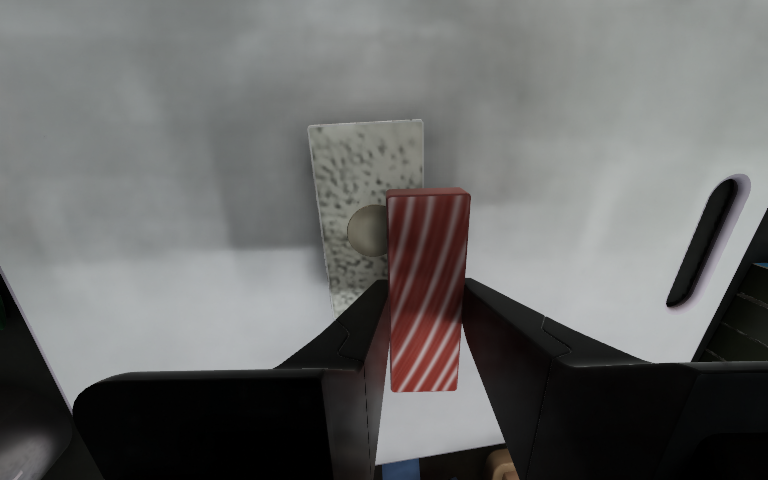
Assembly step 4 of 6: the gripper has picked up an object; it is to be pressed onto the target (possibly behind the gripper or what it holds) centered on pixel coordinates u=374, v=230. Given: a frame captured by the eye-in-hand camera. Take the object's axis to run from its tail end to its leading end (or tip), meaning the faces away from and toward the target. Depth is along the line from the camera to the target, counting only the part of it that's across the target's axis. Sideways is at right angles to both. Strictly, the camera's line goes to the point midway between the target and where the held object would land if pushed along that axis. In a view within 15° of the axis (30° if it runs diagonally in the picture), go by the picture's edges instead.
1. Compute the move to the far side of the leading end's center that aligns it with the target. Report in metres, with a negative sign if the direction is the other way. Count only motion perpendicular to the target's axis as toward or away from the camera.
-0.027
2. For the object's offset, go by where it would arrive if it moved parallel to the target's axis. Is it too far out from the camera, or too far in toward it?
Too far out from the camera, 27 mm.
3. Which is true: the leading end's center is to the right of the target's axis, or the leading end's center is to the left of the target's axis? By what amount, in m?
Right, 0.006 m
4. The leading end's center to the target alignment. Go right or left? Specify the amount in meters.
Left, 0.006 m
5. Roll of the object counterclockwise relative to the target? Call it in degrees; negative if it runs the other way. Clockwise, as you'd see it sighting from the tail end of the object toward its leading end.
-1
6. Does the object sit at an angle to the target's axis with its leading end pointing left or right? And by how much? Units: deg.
Right, 8°
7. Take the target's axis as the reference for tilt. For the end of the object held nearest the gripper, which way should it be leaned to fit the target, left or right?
right
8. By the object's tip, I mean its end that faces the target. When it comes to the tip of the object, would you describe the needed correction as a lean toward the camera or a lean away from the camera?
Toward
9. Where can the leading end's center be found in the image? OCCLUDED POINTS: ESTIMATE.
[422, 289]
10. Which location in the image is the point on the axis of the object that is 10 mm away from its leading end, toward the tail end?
[425, 304]
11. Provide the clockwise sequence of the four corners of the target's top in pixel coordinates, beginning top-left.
[305, 125], [425, 118], [425, 308], [333, 321]
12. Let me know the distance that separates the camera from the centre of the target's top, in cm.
10.4 cm
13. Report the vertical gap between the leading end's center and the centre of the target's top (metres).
0.006 m
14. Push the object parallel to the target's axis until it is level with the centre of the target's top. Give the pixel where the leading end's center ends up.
[417, 282]
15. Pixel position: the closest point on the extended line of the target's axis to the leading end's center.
[376, 236]
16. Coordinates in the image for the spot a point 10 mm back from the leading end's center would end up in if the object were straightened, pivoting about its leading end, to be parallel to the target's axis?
[430, 305]
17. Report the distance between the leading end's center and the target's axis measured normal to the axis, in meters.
0.028 m
